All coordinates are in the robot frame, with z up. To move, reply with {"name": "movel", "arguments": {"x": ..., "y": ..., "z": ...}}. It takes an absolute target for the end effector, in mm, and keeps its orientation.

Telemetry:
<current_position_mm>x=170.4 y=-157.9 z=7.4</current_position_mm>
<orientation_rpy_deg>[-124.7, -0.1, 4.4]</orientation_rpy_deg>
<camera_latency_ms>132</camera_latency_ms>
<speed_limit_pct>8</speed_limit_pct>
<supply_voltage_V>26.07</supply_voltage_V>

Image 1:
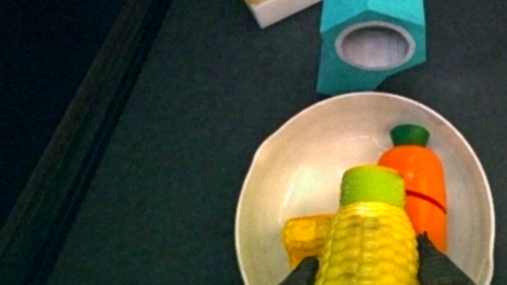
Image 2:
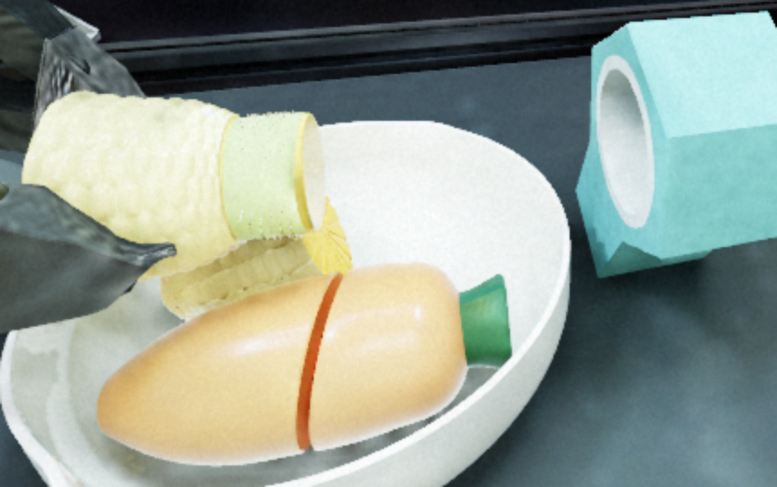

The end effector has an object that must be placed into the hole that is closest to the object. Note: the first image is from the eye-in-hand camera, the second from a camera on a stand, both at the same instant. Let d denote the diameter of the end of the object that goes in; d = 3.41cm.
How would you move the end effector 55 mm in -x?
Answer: {"name": "movel", "arguments": {"x": 115.4, "y": -157.9, "z": 7.4}}
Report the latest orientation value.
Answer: [-124.7, -0.1, 4.4]
